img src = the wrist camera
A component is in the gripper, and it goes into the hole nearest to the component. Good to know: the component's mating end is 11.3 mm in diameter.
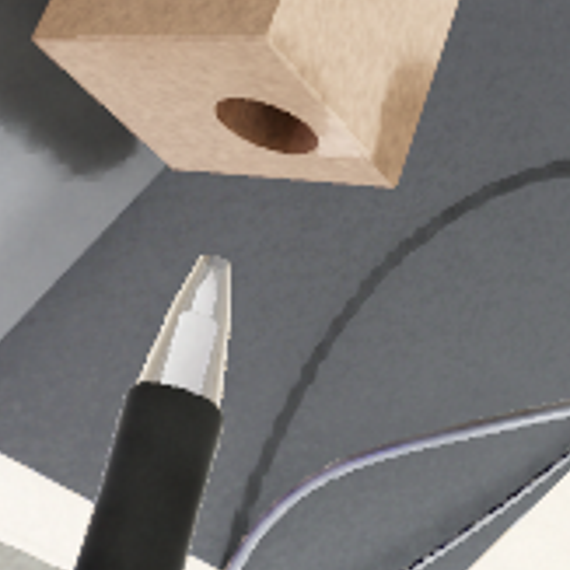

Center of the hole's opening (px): (266, 126)
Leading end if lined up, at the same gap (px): (213, 261)
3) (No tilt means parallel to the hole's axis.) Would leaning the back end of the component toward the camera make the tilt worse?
Yes
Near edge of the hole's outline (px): (274, 105)
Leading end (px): (215, 261)
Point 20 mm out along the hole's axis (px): (208, 274)
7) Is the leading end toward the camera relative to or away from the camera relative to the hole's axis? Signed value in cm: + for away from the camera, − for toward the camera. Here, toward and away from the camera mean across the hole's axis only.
-0.03
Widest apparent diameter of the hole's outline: 111 px
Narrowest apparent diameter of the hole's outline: 44 px
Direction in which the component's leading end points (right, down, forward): [0.28, -0.83, 0.49]
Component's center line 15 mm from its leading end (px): (181, 383)
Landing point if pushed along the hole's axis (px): (267, 126)
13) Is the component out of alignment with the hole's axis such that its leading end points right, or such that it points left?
Left
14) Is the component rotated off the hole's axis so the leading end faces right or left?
Left
